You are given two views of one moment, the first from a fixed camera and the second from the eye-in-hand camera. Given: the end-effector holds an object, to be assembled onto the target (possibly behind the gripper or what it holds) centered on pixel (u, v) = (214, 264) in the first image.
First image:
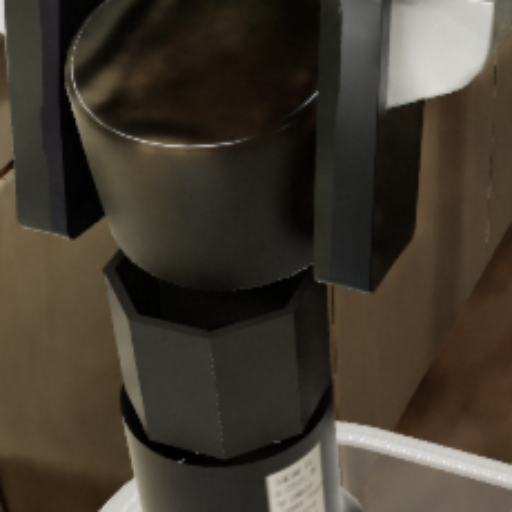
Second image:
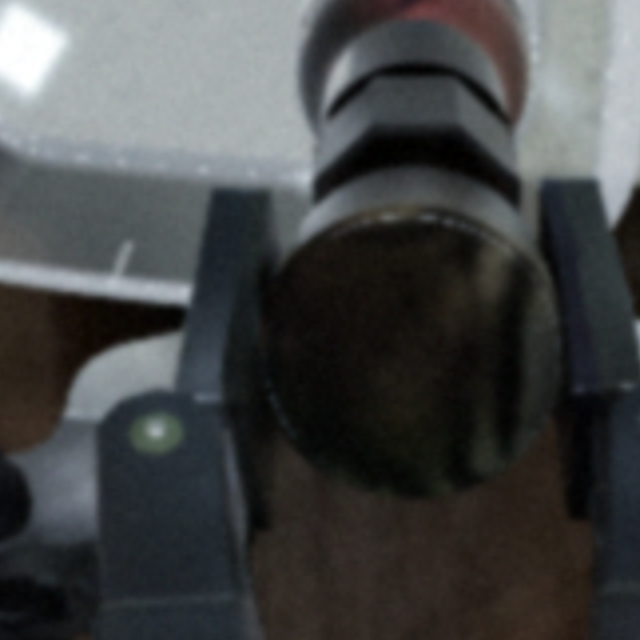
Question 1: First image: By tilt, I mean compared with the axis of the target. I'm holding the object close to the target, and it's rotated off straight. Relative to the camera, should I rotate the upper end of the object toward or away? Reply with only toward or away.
away

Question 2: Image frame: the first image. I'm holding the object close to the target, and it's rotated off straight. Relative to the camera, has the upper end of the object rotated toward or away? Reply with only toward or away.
toward

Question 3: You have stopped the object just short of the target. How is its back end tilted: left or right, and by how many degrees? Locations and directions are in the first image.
Left, 5°

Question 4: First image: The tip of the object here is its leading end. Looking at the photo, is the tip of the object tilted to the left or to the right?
To the right.

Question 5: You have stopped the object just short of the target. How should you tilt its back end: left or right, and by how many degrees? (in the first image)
Right, 5°

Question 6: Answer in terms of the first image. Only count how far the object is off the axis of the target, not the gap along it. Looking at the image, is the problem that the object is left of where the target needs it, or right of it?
It's right of it.

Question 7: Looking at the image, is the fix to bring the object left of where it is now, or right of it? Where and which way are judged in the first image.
The fix is to bring it left.

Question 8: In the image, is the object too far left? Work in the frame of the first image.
No

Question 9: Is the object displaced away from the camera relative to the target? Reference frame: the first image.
Yes

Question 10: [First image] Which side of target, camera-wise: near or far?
Far.

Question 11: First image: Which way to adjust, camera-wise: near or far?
Near.
